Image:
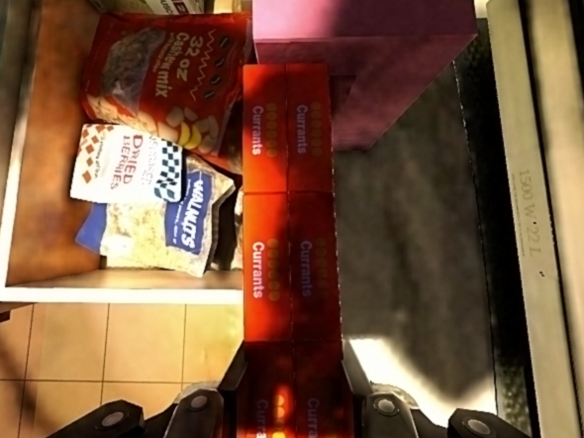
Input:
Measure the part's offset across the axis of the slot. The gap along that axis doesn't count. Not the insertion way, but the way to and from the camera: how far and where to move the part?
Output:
14 mm farther from the camera

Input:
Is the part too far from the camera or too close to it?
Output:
Too close to the camera, by 14 mm.

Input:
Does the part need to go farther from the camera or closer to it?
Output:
Farther from the camera, by 14 mm.

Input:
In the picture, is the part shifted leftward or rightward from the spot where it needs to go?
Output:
It's shifted leftward.
